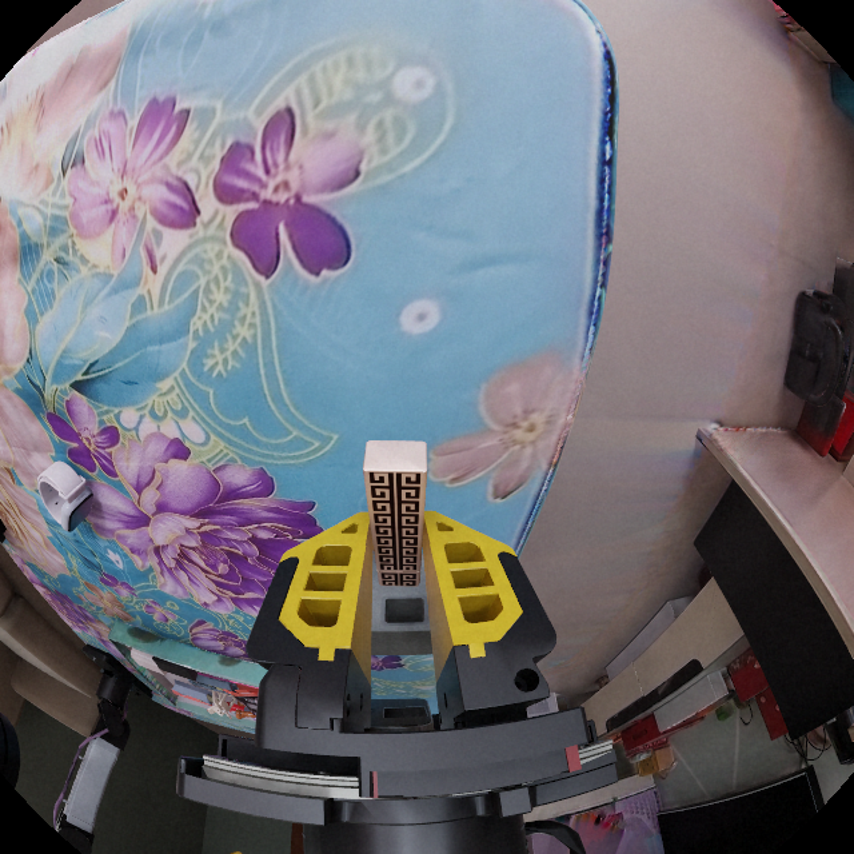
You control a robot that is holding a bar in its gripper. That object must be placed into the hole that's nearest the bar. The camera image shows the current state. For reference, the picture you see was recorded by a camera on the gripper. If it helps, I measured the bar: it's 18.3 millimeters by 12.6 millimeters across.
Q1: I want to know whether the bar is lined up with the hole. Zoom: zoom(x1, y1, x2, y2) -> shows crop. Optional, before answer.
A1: zoom(270, 430, 550, 710)
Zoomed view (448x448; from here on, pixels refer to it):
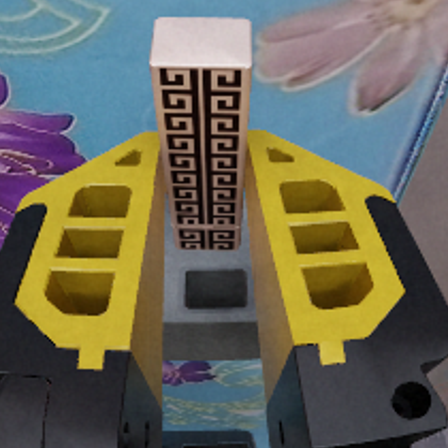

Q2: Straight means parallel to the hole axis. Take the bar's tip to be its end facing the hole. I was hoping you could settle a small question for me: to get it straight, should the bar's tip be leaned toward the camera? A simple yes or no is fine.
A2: Yes

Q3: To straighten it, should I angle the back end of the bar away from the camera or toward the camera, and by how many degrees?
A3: Away from the camera, 9.8 degrees

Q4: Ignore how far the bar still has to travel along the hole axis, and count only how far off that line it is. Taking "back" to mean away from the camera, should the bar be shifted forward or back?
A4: back

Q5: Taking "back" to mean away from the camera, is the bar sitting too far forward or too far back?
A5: too far forward
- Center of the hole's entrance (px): (215, 288)
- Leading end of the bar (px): (207, 232)
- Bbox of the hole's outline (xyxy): [184, 269, 248, 308]
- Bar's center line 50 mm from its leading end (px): (203, 134)
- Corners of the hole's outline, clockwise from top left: (185, 270), (246, 269), (248, 307), (184, 308)
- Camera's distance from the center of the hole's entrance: 21.9 cm
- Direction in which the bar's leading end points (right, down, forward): [-0.04, 0.74, 0.67]
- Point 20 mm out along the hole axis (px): (214, 258)
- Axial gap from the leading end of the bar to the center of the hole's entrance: 45.5 mm
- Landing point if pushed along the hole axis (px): (211, 306)
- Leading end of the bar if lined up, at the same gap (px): (212, 212)
